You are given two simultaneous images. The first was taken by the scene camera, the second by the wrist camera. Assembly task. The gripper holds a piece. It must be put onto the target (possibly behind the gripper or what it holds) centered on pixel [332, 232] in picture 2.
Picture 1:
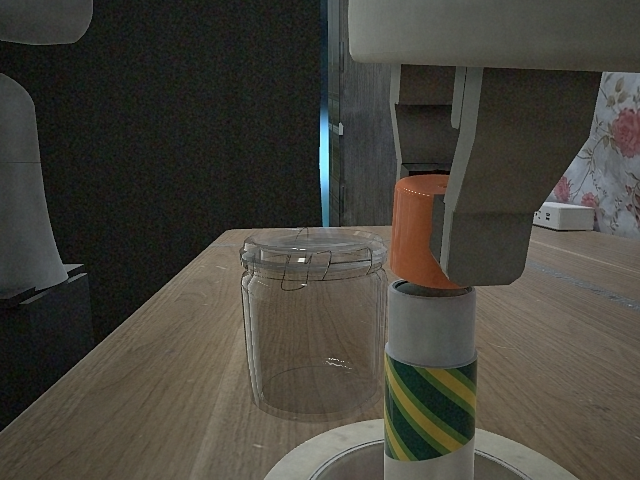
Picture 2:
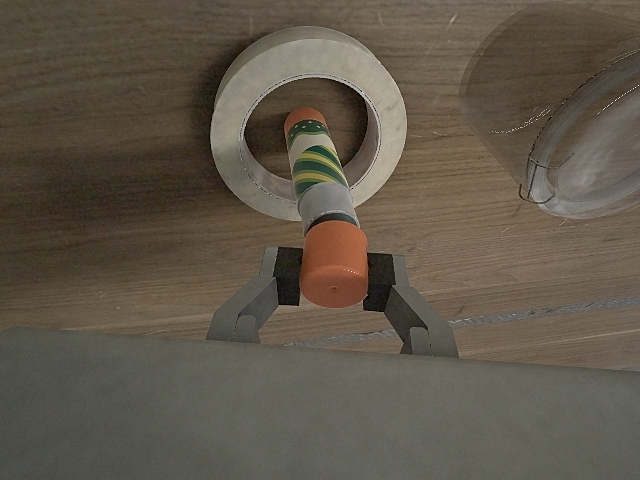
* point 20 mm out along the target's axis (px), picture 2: (341, 267)
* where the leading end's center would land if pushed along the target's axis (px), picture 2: (333, 235)
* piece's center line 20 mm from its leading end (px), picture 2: (334, 280)
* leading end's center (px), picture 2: (335, 243)
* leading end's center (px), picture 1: (436, 267)
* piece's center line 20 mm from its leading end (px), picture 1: (443, 200)
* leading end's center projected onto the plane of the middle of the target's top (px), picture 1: (436, 285)
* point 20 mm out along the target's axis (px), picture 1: (432, 216)
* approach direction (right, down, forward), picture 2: [-0.15, -0.70, 0.70]
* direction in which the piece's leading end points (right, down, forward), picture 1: [-0.01, 0.93, 0.35]
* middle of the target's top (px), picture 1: (431, 286)
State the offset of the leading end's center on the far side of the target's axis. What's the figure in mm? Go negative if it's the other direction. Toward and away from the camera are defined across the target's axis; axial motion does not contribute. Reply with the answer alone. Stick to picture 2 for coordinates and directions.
2
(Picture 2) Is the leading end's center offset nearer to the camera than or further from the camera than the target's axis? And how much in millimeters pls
further, 2 mm
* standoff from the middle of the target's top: 5 mm
